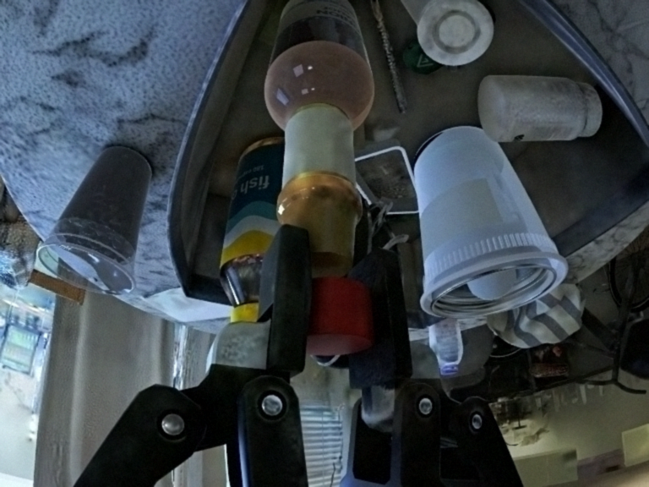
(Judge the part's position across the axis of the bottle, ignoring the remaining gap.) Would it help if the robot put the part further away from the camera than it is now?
No
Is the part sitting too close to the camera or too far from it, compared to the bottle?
Too far
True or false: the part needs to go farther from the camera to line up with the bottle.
False
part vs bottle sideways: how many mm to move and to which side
2 mm, left
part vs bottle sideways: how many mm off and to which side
2 mm, right
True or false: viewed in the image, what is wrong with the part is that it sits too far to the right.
True
